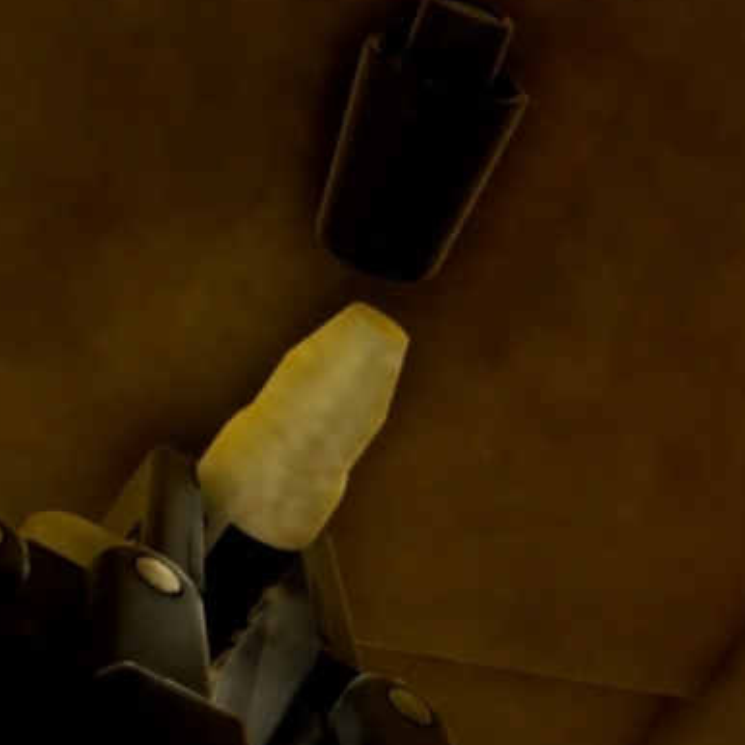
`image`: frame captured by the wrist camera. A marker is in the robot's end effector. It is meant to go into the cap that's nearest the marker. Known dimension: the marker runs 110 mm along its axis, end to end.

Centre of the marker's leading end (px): (380, 322)
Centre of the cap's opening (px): (376, 246)
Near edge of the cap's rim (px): (366, 270)
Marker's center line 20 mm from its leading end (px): (291, 450)
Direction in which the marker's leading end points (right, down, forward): [0.53, -0.81, -0.25]
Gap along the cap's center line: 8 mm
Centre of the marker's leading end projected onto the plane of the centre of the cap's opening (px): (403, 267)
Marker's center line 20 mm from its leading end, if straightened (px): (327, 451)
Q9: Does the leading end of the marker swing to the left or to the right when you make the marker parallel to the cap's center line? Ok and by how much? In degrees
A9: 12 degrees left
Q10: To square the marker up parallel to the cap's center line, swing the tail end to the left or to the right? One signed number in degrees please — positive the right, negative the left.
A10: +12
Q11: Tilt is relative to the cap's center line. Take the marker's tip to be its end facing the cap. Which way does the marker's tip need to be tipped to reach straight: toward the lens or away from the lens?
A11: Toward the lens, by 13°.
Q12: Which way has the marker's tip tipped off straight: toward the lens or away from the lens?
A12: Away from the lens, by 13°.
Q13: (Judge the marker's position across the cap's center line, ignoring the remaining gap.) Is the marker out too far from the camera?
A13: No
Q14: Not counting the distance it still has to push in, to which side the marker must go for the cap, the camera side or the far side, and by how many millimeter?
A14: To the far side, 3 mm.
